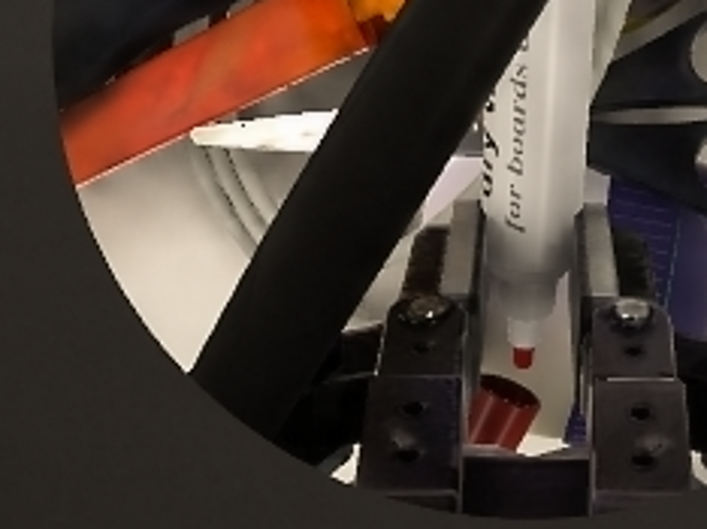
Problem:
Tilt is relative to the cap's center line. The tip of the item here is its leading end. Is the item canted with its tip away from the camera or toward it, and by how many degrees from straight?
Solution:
Tip away from the camera, 18°
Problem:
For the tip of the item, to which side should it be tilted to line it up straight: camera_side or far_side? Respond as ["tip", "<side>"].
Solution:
["tip", "camera_side"]
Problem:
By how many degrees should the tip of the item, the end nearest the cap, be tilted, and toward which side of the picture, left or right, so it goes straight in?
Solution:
18° to the left
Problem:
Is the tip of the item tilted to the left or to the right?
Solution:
The tip is tilted to the right.
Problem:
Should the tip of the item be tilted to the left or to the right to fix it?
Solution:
The tip should be tilted to the left.
